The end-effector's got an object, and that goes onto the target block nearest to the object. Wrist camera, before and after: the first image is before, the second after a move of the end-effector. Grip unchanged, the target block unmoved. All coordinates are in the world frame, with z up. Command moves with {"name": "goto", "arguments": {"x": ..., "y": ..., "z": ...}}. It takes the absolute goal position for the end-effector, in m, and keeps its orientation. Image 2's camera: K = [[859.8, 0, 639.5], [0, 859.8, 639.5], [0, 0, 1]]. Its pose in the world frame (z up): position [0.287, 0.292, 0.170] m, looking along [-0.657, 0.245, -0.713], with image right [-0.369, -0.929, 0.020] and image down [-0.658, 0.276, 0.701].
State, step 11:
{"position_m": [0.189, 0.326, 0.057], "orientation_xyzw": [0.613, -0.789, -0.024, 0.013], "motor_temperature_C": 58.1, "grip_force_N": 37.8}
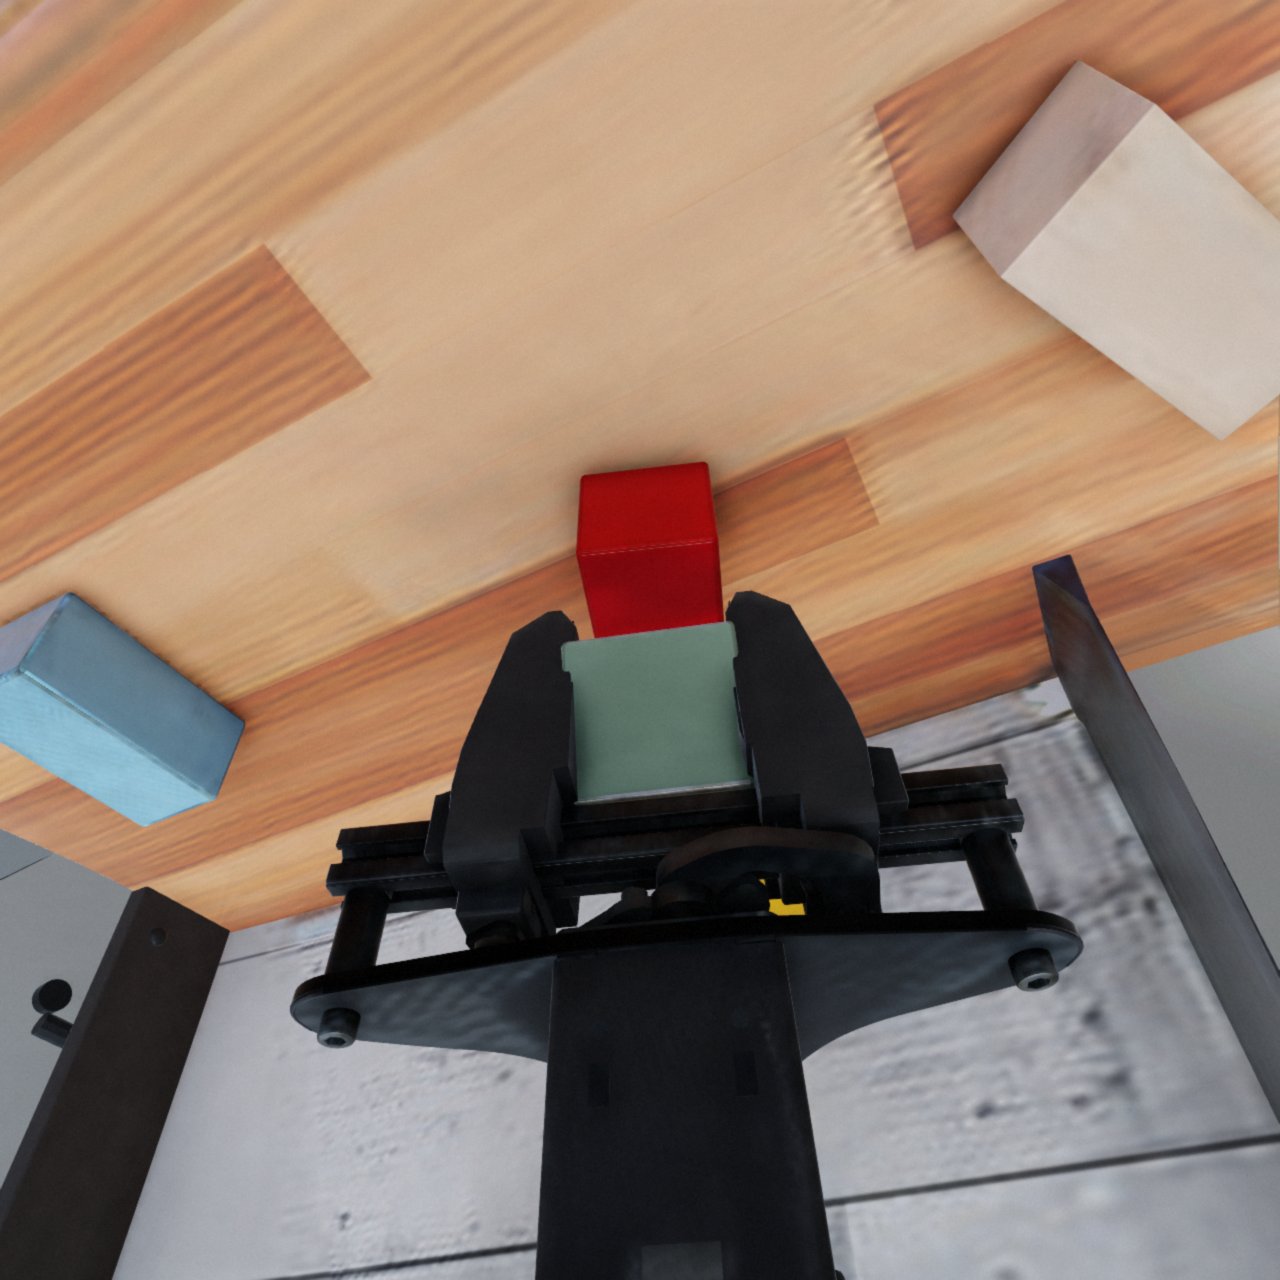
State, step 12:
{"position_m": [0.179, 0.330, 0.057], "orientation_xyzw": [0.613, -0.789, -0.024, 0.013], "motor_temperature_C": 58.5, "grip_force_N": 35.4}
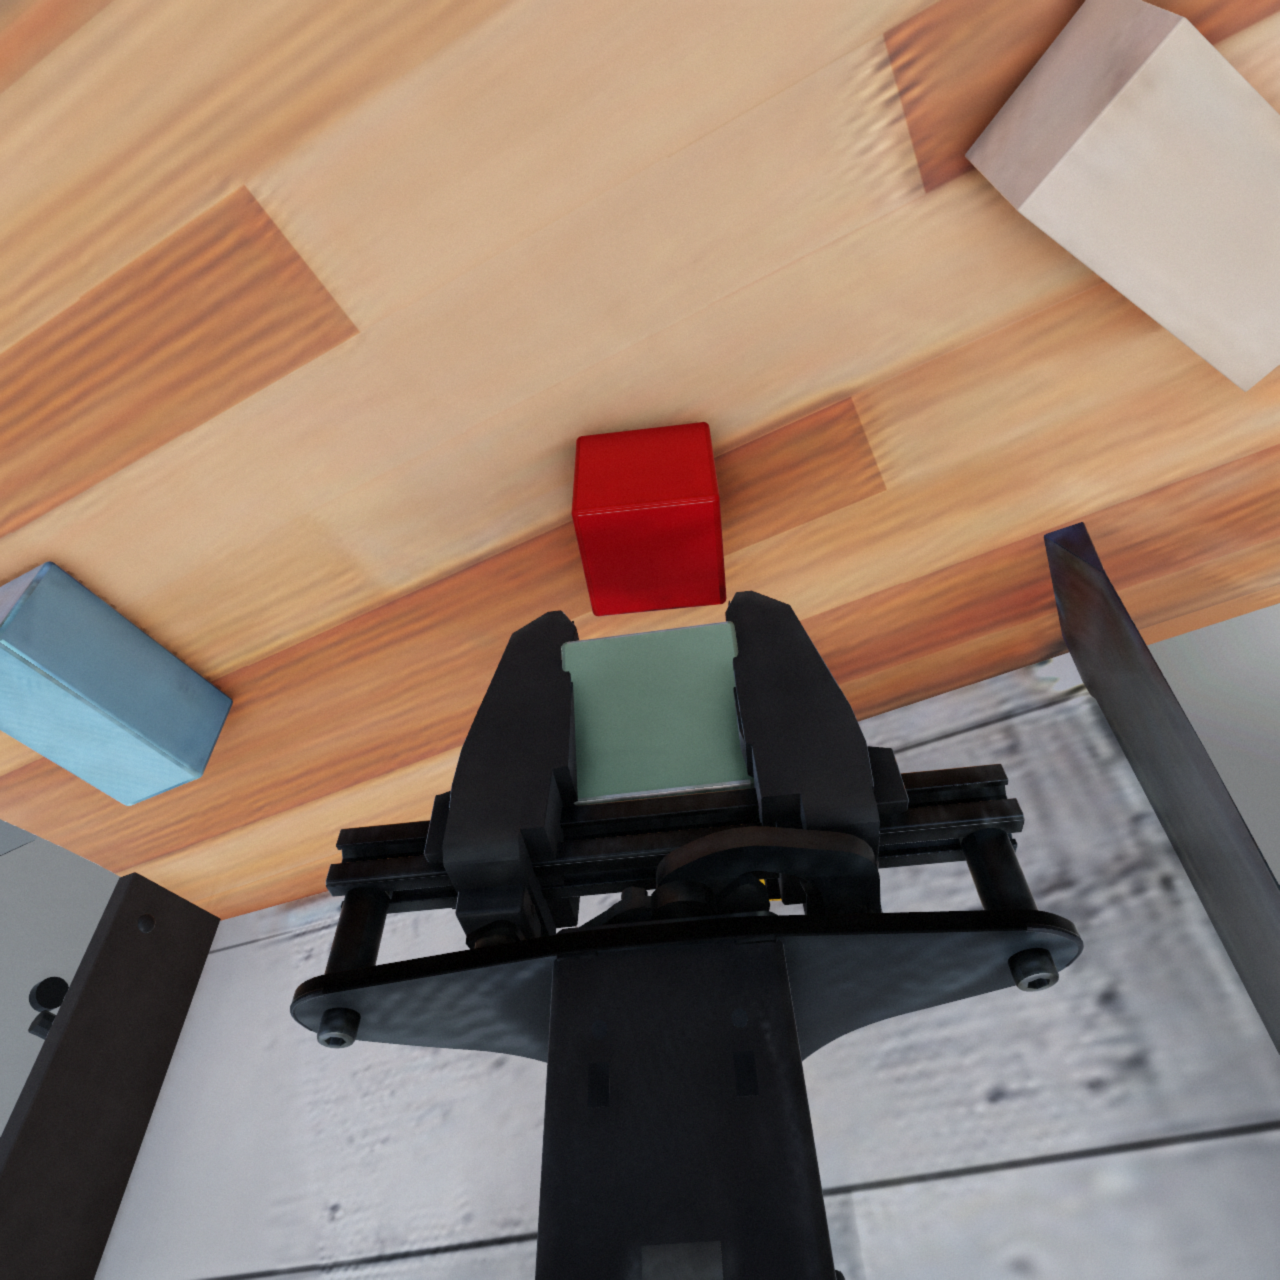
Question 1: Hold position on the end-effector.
{"name": "goto", "arguments": {"x": 0.179, "y": 0.330, "z": 0.057}}
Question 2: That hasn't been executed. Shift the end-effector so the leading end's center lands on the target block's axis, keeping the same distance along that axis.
{"name": "goto", "arguments": {"x": 0.177, "y": 0.330, "z": 0.057}}
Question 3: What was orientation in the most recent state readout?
[0.613, -0.789, -0.024, 0.013]
